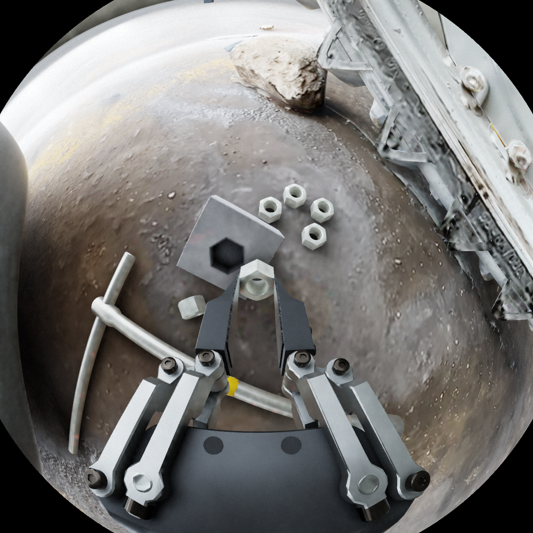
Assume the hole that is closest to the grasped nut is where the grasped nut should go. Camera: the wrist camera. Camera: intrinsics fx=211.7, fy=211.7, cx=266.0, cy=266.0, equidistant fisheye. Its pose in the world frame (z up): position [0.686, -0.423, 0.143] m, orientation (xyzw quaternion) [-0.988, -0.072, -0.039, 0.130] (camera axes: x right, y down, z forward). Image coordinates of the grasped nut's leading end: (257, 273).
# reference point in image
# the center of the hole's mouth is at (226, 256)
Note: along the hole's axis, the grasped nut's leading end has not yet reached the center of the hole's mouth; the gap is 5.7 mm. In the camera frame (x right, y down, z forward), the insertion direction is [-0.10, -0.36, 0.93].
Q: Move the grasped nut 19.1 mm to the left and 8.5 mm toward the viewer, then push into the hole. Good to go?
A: Not yet. Tilt the grasped nut's rear end 3 degrees to the right and 13 degrees toward the viewer, pivoting on its leading end. Then make that move, and push it straight in.

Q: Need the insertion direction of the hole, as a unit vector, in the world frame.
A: [-0.10, 0.57, -0.81]

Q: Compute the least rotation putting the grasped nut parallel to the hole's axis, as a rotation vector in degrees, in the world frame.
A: [-13, 1, 2]

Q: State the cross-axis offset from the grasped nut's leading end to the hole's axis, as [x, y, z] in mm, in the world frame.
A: [-19.8, 4.2, 5.4]

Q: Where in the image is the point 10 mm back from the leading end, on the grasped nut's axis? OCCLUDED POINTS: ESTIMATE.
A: (256, 283)

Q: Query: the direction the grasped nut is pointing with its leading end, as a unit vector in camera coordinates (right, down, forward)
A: [-0.03, -0.55, 0.83]

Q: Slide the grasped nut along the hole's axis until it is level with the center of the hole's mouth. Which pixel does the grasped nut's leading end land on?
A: (256, 269)
